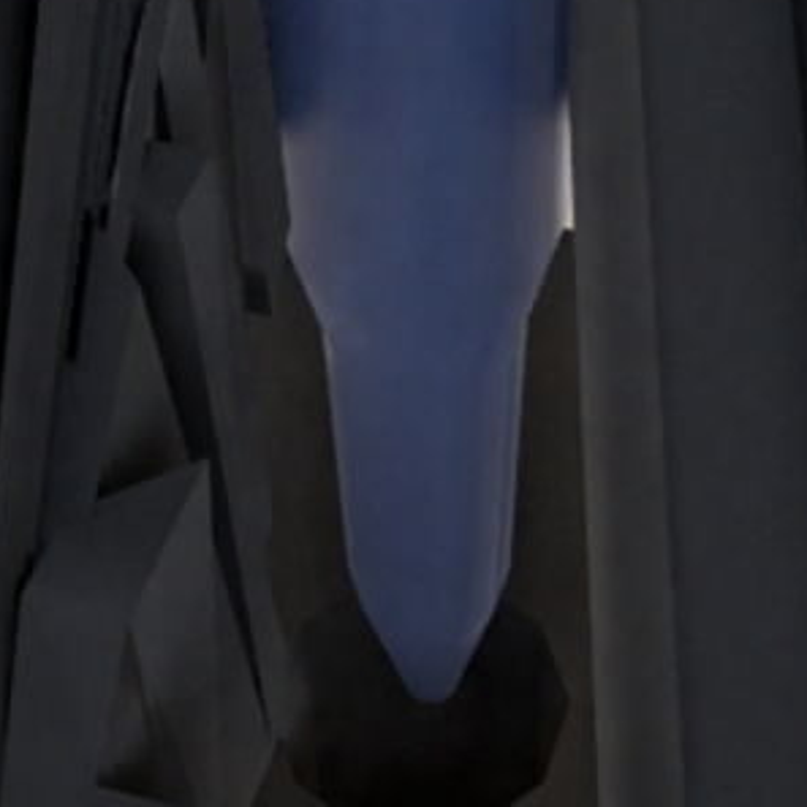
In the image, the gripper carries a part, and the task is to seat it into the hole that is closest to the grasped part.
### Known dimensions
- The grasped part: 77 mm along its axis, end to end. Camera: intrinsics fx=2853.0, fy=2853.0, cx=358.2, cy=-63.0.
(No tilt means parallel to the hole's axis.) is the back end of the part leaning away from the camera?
yes
